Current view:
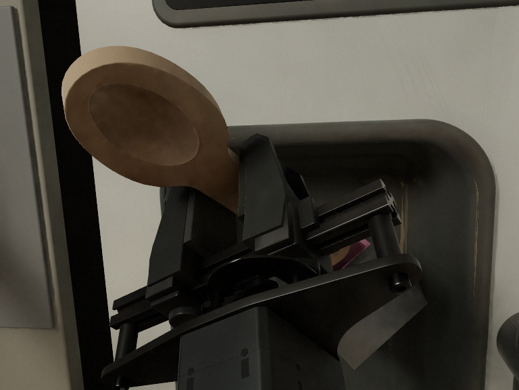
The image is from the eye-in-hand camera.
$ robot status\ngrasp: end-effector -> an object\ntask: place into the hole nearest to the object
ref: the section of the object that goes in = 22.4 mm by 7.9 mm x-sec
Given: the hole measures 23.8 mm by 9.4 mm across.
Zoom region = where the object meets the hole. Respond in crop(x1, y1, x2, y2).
crop(290, 220, 390, 320)
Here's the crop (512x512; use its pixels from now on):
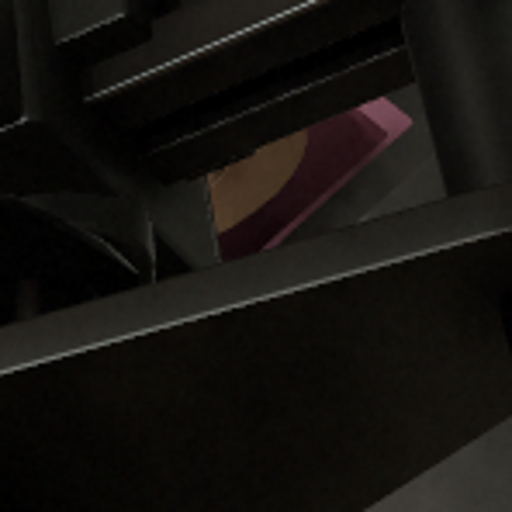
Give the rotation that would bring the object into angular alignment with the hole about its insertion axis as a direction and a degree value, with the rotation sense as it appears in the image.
anticlockwise 16 deg
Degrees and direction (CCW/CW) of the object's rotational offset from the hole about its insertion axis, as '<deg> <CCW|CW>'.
16 CW
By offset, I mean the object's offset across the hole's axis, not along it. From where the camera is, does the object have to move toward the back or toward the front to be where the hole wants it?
back
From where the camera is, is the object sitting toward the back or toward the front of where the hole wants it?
front
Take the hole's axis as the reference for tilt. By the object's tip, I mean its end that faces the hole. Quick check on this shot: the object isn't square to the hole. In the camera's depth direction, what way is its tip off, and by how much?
Away from the camera, 21°
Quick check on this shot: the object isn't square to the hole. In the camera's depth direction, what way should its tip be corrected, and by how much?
Toward the camera, 21°
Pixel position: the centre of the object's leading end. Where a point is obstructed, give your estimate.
(228, 185)
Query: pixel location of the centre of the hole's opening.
(272, 194)
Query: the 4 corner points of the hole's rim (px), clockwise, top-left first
(158, 253), (338, 93), (390, 134), (203, 300)
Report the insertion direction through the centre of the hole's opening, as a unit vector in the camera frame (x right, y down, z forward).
[0.56, 0.67, 0.49]
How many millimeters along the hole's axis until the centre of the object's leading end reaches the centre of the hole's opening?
7.1 mm
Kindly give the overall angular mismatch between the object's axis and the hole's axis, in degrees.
22
